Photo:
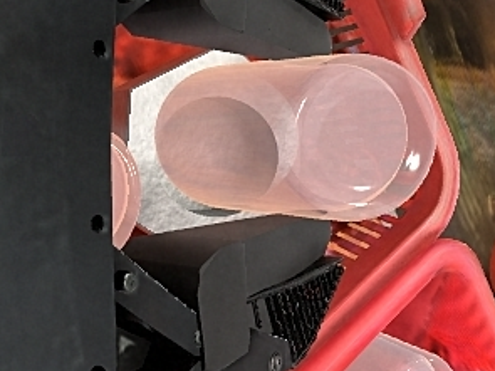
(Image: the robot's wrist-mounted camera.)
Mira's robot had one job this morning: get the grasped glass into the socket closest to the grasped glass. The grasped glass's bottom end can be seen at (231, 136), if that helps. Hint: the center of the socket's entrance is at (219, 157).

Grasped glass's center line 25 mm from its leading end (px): (258, 137)
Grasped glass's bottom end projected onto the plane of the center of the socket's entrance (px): (184, 133)
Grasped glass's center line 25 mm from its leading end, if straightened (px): (260, 138)
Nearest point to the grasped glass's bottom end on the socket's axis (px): (271, 163)

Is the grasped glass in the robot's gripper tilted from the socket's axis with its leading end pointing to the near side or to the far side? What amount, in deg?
1.9 degrees to the far side

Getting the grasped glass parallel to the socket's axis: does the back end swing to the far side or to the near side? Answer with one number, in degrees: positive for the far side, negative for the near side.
1.9

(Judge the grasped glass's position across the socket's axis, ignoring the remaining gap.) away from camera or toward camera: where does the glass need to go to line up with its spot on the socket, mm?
away from camera, 20 mm

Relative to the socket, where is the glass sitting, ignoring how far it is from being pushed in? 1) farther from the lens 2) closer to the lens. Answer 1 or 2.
2
